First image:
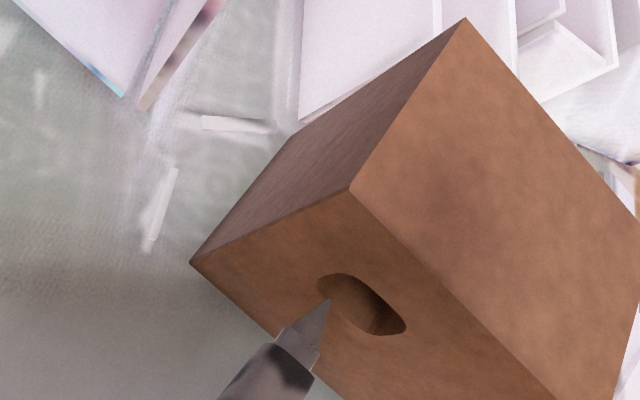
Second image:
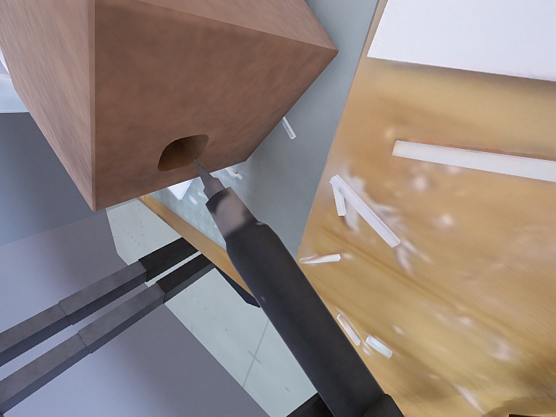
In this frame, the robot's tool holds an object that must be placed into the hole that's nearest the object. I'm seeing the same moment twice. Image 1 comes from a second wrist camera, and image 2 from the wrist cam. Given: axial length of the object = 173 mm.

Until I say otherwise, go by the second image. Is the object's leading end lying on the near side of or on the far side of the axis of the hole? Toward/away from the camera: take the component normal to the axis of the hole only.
Far side
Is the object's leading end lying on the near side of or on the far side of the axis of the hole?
Far side
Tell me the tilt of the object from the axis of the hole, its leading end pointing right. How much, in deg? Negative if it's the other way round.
-1
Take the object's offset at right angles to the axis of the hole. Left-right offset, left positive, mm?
-2 mm
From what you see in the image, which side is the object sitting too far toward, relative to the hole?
The right
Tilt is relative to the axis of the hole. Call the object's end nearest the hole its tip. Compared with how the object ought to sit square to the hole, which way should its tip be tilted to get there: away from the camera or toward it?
Away from the camera
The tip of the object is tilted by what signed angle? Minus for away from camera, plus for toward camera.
+2°
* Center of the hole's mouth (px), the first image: (359, 305)
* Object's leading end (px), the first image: (329, 299)
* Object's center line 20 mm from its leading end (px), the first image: (276, 379)
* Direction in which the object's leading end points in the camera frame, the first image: [0.52, -0.68, 0.51]
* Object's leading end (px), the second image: (193, 159)
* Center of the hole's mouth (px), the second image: (183, 153)
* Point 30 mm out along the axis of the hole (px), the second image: (231, 227)
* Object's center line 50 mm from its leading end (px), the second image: (269, 272)
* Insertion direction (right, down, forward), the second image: [-0.55, -0.83, 0.02]
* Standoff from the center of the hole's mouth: 1 mm
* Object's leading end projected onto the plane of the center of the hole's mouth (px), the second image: (192, 157)
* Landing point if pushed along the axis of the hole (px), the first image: (332, 295)
